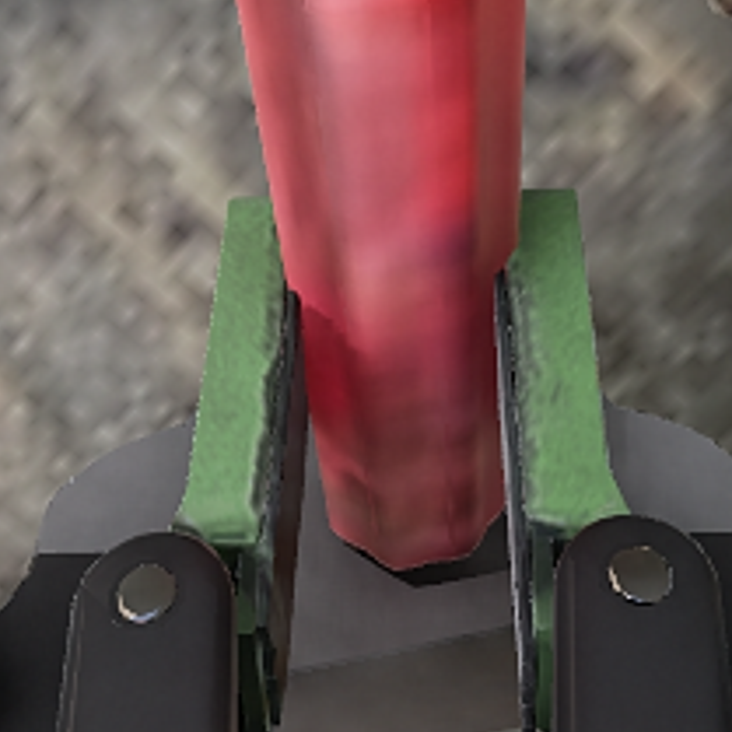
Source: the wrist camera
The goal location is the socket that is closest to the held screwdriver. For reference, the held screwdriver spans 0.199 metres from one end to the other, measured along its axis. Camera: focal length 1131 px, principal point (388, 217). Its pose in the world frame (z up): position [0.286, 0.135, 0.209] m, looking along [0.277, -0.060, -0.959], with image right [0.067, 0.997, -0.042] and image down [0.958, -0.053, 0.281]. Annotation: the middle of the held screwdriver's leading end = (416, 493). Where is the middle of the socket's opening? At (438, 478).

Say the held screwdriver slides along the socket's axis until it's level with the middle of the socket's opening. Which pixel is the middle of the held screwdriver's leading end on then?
(417, 501)
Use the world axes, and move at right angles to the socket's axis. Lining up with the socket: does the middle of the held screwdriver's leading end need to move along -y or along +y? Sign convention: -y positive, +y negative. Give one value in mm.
-3
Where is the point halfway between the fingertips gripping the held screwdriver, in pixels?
(401, 269)
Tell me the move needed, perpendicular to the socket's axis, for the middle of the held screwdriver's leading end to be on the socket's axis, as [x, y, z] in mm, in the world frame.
[-1.6, 2.8, -2.7]
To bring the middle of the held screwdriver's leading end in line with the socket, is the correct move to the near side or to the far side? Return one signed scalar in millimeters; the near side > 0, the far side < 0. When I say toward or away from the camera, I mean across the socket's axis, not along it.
-3
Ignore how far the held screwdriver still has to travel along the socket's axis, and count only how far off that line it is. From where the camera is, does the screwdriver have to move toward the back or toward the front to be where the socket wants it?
back
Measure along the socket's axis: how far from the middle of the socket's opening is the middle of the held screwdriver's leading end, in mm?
2 mm
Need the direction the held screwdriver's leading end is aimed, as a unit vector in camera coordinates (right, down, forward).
[0.07, 0.72, 0.69]
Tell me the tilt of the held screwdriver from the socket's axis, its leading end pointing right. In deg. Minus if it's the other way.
-0.8
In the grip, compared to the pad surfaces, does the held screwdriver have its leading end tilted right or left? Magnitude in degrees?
right, 0.5 degrees
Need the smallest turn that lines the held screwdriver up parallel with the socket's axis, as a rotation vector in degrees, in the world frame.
[0, 2, 1]
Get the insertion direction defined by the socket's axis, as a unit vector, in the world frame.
[0.86, 0.00, -0.50]
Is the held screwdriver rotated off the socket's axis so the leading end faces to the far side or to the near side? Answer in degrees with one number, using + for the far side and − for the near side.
-2.3
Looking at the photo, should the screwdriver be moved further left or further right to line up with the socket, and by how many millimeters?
Further right, 3 mm
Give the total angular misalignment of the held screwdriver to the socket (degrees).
2.5 degrees
